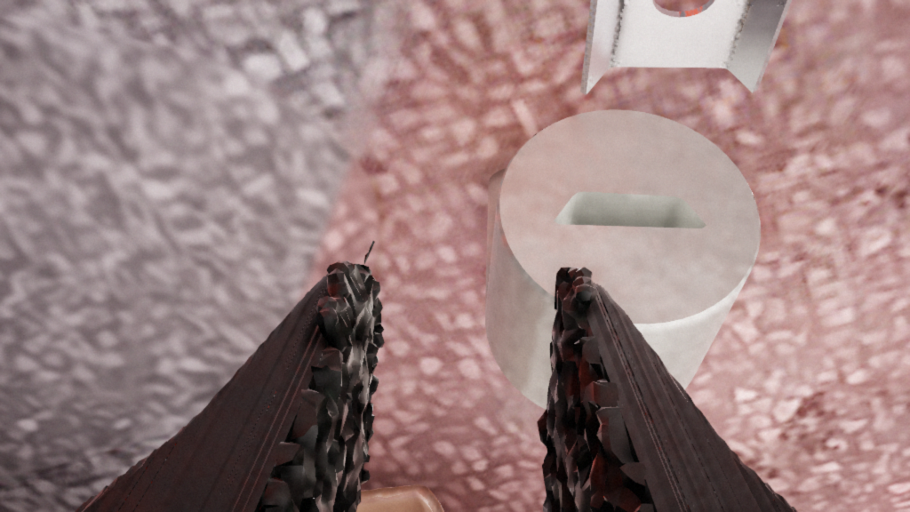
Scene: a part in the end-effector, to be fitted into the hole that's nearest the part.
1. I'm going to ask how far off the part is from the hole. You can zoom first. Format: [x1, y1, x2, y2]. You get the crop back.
[520, 0, 910, 390]
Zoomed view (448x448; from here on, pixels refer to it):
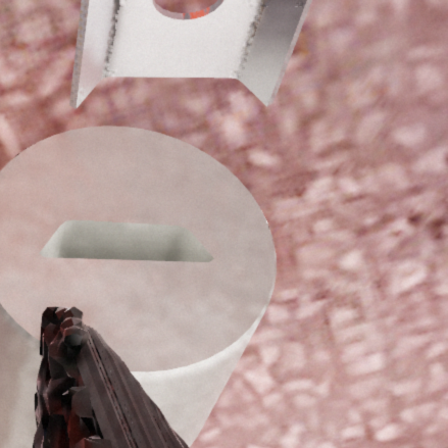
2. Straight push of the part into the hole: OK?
No. Tilt the part's rear end 2.1° to the right and 6.0° away from the viewer, pivoting on its leading end. Then push it straight in.
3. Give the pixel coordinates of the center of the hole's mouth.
(125, 240)
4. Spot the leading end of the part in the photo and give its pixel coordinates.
(169, 88)
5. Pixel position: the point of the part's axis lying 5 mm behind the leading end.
(176, 59)
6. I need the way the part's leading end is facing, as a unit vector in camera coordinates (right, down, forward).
[0.04, 0.45, 0.89]
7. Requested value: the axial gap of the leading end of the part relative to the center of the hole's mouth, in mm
29.4 mm
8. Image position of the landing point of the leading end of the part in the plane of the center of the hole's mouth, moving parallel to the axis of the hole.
(122, 242)
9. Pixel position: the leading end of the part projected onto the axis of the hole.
(172, 86)
